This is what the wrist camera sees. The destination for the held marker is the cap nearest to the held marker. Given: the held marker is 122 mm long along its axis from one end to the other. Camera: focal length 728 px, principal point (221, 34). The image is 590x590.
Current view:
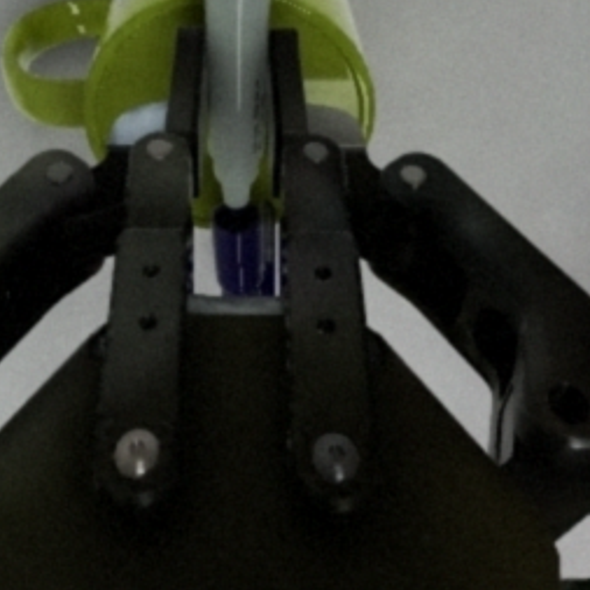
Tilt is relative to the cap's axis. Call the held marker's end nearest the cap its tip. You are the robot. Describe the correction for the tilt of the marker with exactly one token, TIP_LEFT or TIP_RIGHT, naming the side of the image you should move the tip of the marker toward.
TIP_RIGHT

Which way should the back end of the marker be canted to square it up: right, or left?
It should be canted left.

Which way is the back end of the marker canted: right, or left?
It's canted right.

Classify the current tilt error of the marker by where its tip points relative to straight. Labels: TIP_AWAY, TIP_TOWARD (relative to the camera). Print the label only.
TIP_AWAY

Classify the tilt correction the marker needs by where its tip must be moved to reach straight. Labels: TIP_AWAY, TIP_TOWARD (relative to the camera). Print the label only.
TIP_TOWARD

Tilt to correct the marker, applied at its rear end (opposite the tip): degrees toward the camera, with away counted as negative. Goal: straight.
-10°

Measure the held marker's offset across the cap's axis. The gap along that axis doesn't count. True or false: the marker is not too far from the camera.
True

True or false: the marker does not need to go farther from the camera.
False

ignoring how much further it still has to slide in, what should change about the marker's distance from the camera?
make it farther
